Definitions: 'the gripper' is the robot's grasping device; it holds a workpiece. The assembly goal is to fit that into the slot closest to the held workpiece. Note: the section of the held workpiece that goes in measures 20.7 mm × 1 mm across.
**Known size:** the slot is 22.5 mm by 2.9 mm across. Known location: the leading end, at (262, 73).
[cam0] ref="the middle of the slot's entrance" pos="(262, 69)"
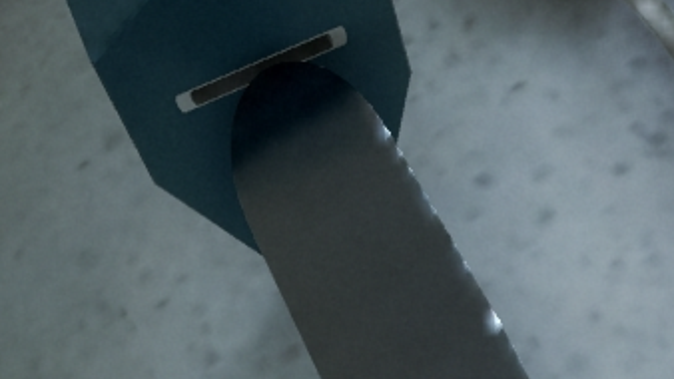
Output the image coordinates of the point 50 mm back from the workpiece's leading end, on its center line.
(391, 322)
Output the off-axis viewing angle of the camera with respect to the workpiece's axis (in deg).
43°
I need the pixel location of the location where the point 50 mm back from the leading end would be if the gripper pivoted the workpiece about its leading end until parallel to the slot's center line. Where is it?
(385, 305)
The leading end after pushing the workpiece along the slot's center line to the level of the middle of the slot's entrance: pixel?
(260, 69)
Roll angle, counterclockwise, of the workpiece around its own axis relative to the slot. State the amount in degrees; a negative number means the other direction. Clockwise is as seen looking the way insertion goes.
17
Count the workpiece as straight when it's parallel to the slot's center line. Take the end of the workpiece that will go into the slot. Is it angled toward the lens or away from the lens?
Toward the lens
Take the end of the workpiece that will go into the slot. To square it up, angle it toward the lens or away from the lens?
Away from the lens
